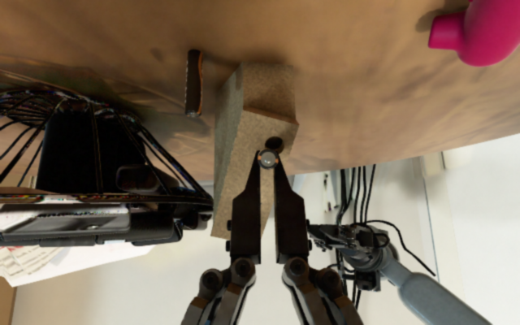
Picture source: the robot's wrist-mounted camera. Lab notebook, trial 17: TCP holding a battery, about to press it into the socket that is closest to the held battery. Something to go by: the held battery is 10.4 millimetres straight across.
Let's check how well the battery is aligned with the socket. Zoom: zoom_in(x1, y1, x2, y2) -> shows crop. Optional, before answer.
zoom_in(230, 100, 330, 200)
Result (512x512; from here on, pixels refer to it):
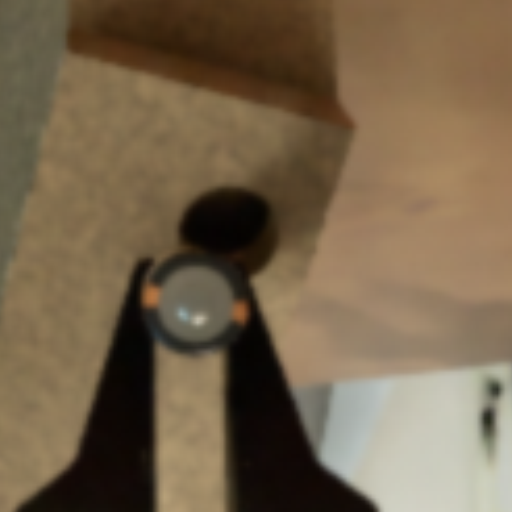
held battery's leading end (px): (181, 286)
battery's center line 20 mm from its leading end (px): (187, 293)
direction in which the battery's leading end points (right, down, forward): [-0.01, -0.06, 1.00]
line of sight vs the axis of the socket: 18 degrees
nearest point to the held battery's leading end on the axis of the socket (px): (230, 242)
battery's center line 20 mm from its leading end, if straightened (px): (190, 345)
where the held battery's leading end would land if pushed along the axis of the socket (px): (180, 278)
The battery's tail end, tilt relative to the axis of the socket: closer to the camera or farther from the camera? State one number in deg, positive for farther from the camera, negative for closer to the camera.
-17
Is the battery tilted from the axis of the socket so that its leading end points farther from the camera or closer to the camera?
farther
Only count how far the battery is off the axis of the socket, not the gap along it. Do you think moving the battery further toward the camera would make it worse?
No
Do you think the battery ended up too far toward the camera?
No
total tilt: 18 degrees
